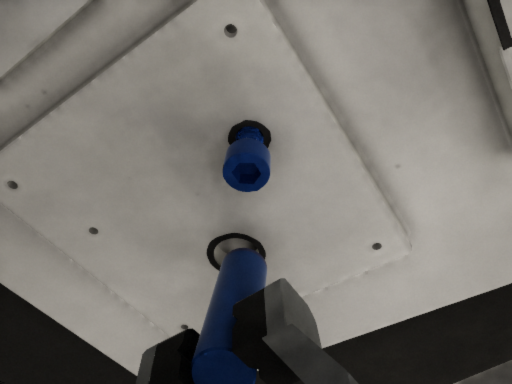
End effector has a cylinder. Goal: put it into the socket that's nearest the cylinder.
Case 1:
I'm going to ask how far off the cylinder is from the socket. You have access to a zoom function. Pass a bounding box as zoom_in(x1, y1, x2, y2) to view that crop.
zoom_in(130, 94, 420, 384)
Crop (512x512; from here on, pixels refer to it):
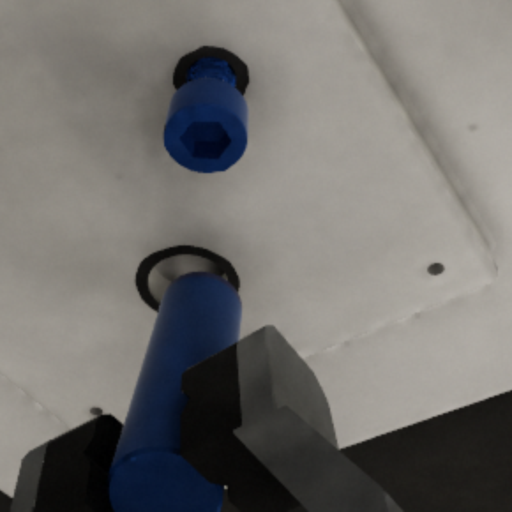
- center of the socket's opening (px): (188, 284)
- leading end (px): (202, 306)
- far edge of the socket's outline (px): (185, 313)
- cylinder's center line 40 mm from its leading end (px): (172, 443)
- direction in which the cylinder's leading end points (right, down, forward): [0.08, -0.34, 0.94]
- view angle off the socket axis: 45°
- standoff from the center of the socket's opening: 9.1 mm
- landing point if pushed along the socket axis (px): (204, 274)
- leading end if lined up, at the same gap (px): (185, 316)
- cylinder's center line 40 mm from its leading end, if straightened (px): (187, 496)
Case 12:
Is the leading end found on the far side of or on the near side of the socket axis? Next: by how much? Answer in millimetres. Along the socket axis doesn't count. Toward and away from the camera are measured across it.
near side, 3.4 mm
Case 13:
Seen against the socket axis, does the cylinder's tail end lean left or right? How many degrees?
left, 4°
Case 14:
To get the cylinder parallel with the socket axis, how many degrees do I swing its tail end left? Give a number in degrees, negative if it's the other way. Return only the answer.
-4
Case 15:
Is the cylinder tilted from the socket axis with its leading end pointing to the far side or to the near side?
far side
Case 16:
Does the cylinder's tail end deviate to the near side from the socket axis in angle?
yes
